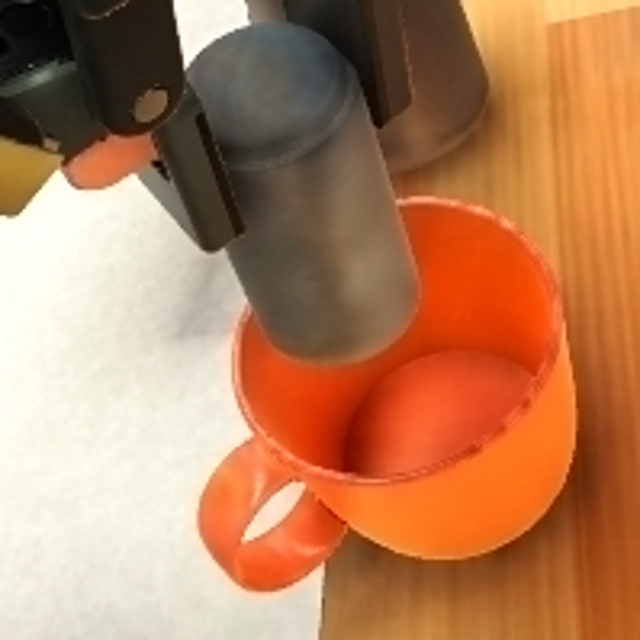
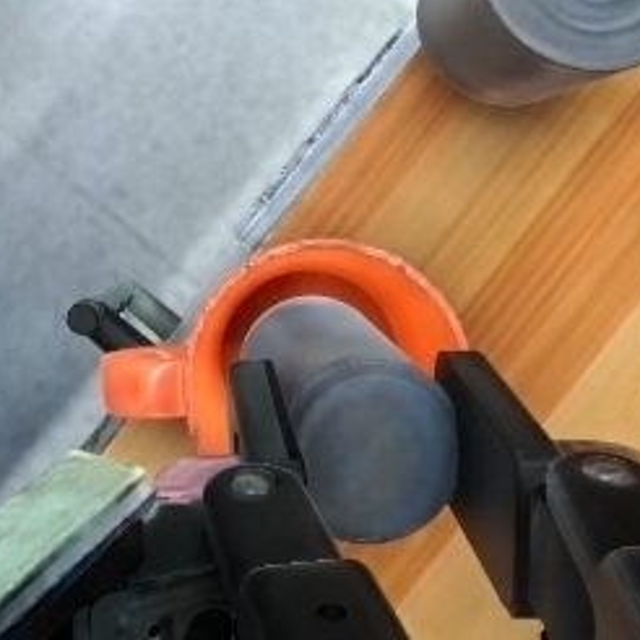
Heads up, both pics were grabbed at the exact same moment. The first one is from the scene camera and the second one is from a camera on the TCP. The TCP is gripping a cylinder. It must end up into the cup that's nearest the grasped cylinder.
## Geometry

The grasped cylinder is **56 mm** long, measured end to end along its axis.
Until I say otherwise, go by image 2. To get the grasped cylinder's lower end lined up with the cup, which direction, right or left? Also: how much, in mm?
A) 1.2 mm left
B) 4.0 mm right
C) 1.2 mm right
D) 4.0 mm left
B
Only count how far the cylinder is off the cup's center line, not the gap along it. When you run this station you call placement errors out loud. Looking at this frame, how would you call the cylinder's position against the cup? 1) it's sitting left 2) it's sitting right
1
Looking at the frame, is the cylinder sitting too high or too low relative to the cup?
Too high
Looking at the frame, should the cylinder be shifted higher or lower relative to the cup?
Lower
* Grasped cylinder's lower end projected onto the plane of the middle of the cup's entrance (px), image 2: [306, 361]
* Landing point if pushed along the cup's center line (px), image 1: [354, 328]
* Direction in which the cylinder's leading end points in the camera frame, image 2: [0.00, -0.05, 1.00]
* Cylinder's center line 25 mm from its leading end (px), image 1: [303, 207]
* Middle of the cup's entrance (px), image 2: [327, 384]
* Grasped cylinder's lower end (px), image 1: [337, 297]
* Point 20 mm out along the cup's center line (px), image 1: [351, 260]
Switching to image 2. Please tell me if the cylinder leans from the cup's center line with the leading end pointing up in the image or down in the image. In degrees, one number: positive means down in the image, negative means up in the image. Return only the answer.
-5.5
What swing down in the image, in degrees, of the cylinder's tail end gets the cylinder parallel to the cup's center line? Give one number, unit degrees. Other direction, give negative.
-5.5
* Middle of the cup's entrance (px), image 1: [388, 329]
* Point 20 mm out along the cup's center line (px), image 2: [339, 401]
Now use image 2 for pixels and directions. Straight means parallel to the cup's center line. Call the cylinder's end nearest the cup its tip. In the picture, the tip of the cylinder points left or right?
left
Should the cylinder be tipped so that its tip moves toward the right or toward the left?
Its tip should move toward the right.
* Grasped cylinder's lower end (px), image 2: [311, 367]
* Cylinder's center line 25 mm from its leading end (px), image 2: [335, 402]
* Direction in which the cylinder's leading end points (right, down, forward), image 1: [0.30, 0.65, 0.70]
